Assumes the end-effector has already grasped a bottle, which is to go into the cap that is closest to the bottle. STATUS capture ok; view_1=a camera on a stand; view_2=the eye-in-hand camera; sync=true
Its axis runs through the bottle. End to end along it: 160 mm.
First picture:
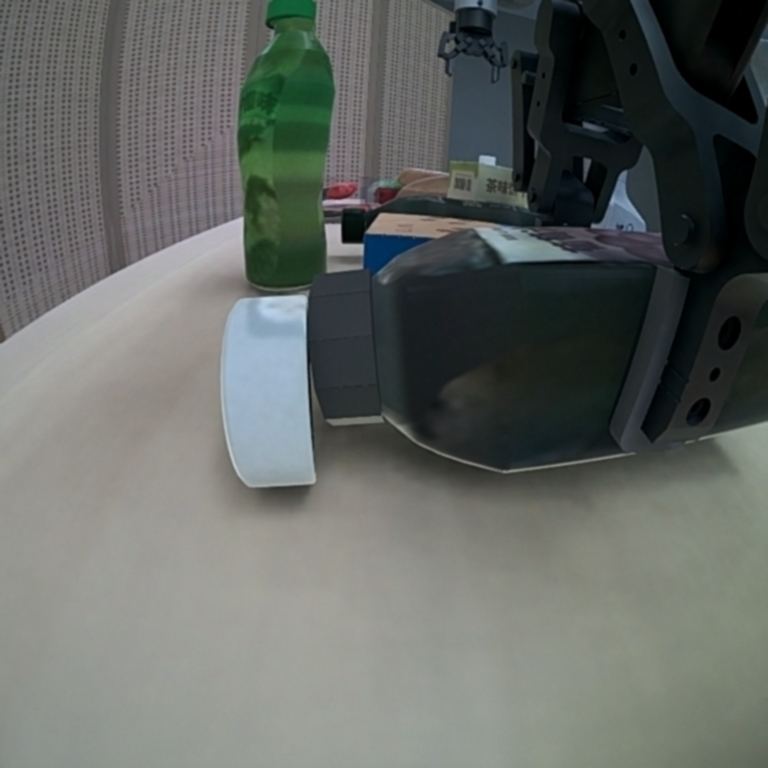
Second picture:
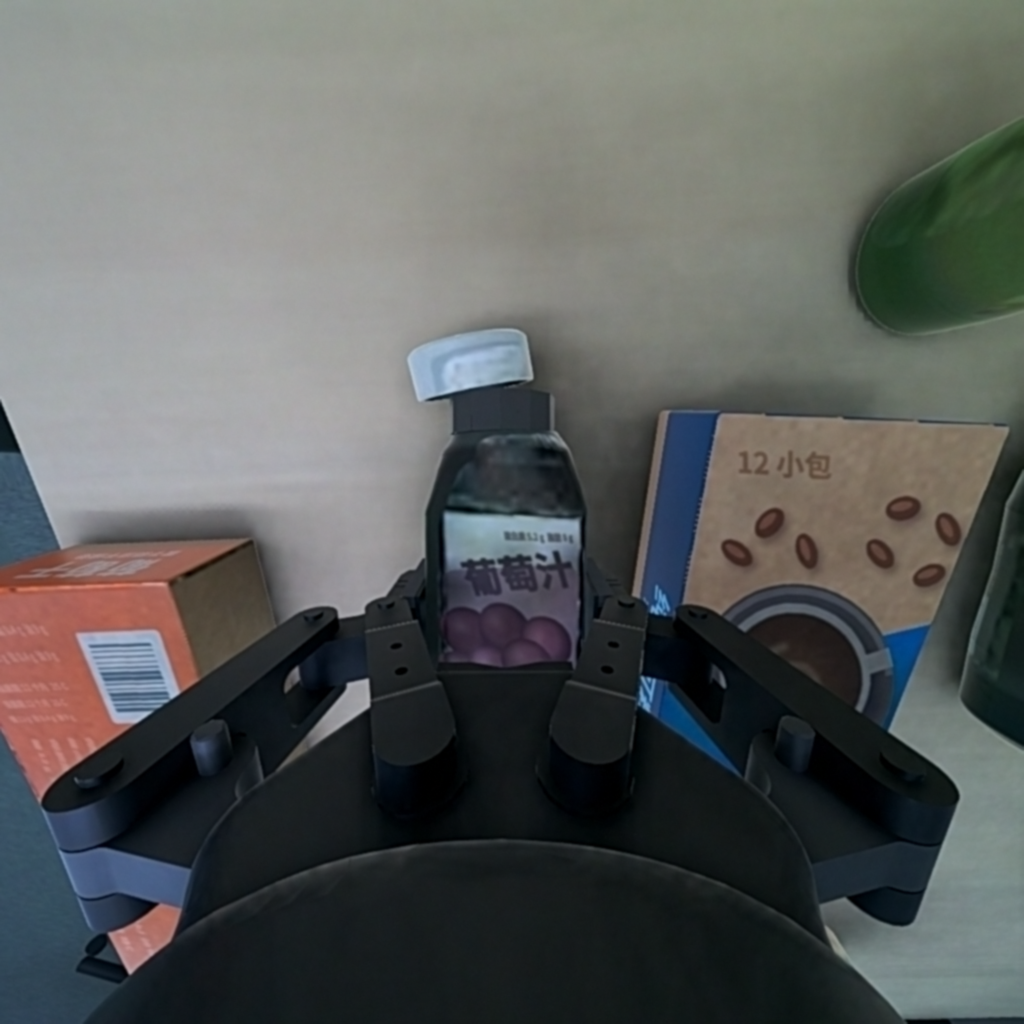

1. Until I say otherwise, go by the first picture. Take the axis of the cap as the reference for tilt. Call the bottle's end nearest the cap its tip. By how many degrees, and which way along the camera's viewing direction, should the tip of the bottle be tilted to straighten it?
13° toward the camera
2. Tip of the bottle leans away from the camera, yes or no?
Yes
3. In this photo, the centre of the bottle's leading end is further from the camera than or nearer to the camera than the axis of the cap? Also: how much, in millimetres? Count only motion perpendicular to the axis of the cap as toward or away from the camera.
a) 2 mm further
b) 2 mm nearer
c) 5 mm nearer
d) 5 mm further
d
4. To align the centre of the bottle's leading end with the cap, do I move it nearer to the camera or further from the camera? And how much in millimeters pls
5 mm nearer
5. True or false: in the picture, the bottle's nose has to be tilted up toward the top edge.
True
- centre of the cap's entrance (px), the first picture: (309, 389)
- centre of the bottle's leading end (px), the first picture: (326, 349)
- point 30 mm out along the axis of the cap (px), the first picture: (435, 383)
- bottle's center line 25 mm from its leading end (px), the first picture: (429, 339)
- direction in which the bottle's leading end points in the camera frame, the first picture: [-0.99, 0.08, 0.05]
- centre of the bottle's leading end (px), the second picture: (502, 397)
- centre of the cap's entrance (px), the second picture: (476, 390)
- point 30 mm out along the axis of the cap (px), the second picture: (492, 469)
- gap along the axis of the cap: 5 mm
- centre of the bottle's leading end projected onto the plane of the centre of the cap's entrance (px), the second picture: (499, 384)
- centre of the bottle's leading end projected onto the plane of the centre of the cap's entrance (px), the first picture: (308, 349)
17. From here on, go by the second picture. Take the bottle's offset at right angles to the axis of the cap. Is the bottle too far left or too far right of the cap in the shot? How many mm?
Right, 9 mm
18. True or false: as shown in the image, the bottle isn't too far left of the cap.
True
